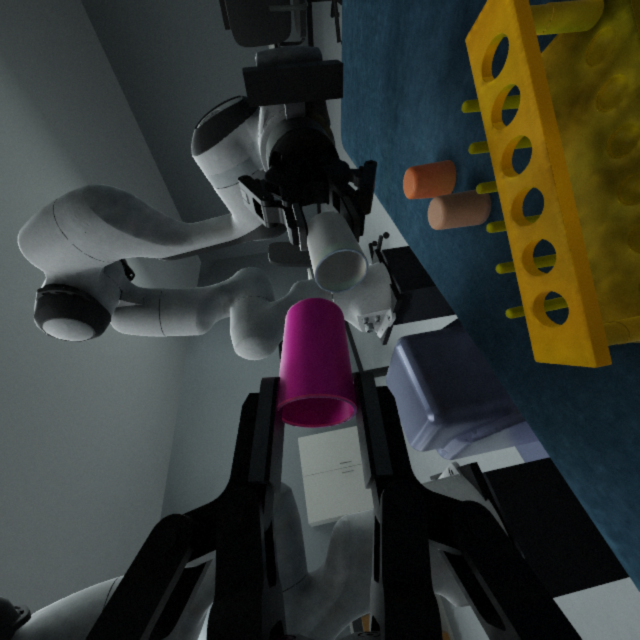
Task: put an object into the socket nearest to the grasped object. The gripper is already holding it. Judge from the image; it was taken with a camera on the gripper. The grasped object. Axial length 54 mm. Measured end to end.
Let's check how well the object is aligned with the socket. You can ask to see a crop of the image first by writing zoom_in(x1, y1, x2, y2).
zoom_in(130, 160, 420, 450)
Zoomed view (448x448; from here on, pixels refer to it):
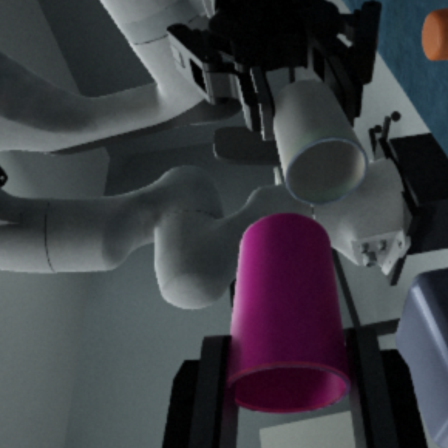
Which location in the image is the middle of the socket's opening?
[327, 174]
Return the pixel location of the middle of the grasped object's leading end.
[285, 238]
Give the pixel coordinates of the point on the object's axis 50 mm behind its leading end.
[290, 381]
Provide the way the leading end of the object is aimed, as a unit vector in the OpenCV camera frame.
[-0.04, -0.77, 0.64]
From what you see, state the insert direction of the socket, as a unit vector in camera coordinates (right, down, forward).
[-0.19, -0.74, 0.64]
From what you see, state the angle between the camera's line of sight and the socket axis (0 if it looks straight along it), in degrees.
42°
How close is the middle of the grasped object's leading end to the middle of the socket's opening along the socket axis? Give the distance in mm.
40.9 mm
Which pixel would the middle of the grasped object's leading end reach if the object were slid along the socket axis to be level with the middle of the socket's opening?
[267, 163]
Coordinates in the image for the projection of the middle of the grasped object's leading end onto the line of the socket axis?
[354, 245]
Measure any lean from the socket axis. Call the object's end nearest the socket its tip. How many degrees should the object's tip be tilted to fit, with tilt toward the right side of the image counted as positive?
-9°
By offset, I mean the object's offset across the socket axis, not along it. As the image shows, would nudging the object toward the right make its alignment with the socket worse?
No
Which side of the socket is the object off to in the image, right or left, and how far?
Left, 22.0 mm
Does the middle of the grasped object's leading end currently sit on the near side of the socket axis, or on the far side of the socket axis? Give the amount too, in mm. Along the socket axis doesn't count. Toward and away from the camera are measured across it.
Near side, 15.0 mm
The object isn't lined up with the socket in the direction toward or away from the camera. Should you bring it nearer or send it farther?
Farther
